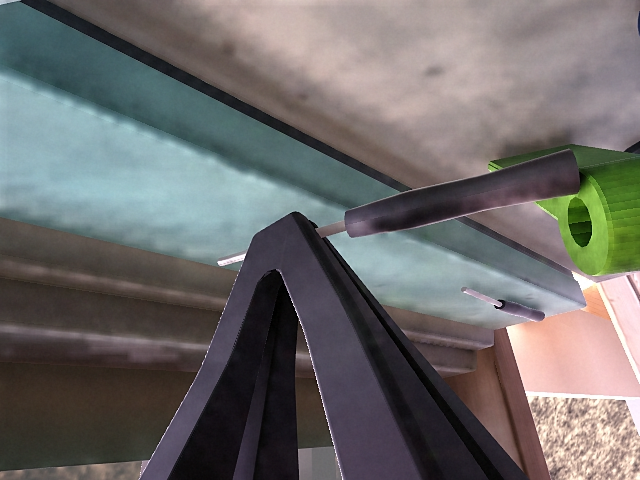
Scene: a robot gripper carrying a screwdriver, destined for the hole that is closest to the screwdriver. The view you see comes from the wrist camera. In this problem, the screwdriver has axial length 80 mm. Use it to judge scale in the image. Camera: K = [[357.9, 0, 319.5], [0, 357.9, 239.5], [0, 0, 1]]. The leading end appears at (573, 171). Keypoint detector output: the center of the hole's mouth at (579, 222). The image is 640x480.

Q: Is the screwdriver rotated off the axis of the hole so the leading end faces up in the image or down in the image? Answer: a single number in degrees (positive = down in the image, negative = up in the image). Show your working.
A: Leading end at (573, 171)
50 mm back along its center line: (303, 226)
If it were straight, that would be at (286, 226)
The difference has a component of 0.3 px down in the image
At about 4.78 px/mm, that's 0.3 / 4.78 = 0.1 mm
Its rear end leans asin(0.1 / 50) = 0° that way
Answer: 0

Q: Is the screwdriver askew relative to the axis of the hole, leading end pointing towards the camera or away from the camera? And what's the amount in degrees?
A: towards, 10°

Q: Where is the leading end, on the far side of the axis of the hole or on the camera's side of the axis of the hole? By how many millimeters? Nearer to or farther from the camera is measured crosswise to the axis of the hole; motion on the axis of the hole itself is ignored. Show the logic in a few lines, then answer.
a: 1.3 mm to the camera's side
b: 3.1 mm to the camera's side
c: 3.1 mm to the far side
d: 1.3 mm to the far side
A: Leading end at (573, 171), hole at (579, 222)
Gap along the axis ≈ 0.7 mm
Pushed straight in, it lands at (578, 170)
Its miss has a component of 8.5 px towards the camera
Scale that way ≈ 2.74 px/mm
Offset = 8.5 / 2.74 = 3.1 mm
Answer: b

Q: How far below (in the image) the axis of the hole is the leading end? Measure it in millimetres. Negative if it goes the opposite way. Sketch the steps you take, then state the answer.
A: Leading end at (573, 171), hole at (579, 222)
Gap along the axis ≈ 0.7 mm
Pushed straight in, it lands at (578, 170)
Its miss has a component of 51.7 px up in the image
Scale that way ≈ 6.06 px/mm
Offset = 51.7 / 6.06 = 8.5 mm
Answer: -8.5
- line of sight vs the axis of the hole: 69°
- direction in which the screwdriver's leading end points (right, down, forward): [0.89, -0.16, -0.43]
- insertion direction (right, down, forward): [0.95, -0.17, -0.26]
